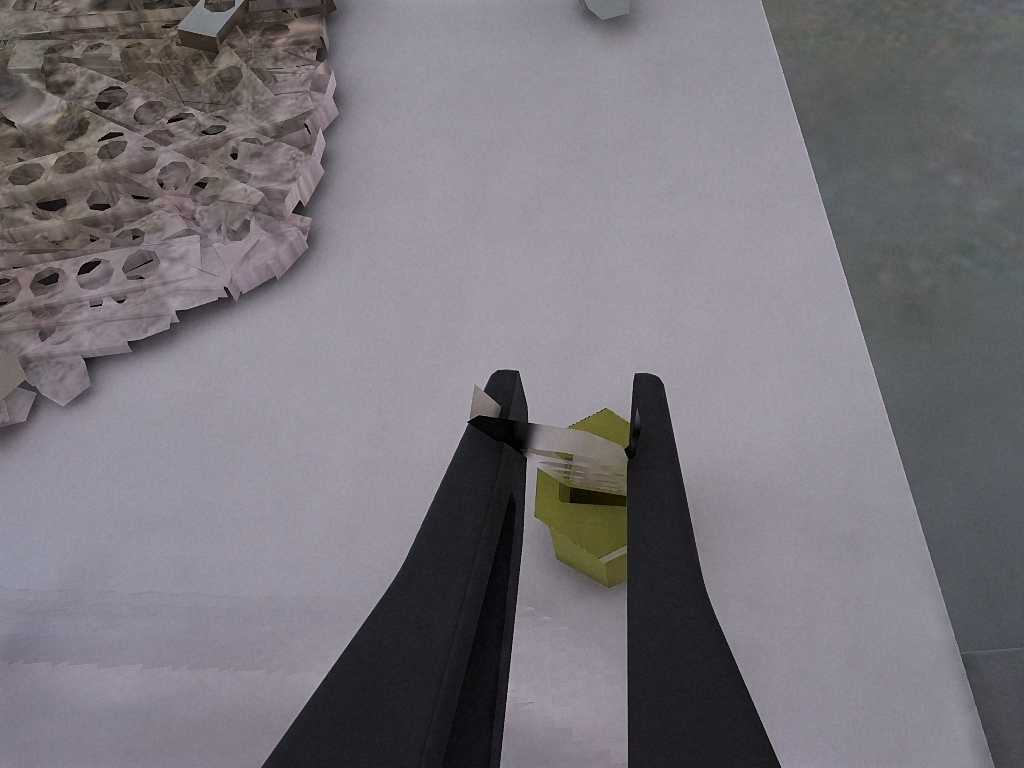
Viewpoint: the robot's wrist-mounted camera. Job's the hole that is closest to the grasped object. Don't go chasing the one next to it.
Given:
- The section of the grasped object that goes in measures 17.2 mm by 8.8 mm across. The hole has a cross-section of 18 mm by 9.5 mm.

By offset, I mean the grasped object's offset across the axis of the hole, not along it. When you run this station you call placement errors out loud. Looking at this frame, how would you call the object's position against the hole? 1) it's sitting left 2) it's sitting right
2
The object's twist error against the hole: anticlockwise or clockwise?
The twist error is clockwise.
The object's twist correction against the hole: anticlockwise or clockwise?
The twist correction is anticlockwise.
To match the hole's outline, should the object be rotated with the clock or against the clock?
against
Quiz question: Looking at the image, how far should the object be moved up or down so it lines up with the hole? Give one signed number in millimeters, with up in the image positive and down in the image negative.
-0.9 mm
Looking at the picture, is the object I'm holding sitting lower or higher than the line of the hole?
higher
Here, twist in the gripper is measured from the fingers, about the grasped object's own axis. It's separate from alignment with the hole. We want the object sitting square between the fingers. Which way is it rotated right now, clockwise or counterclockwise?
Right now it's rotated clockwise, by 6°.
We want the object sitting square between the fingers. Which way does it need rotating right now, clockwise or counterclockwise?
It needs rotating counterclockwise, by 6°.
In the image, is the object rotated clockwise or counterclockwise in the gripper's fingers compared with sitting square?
clockwise
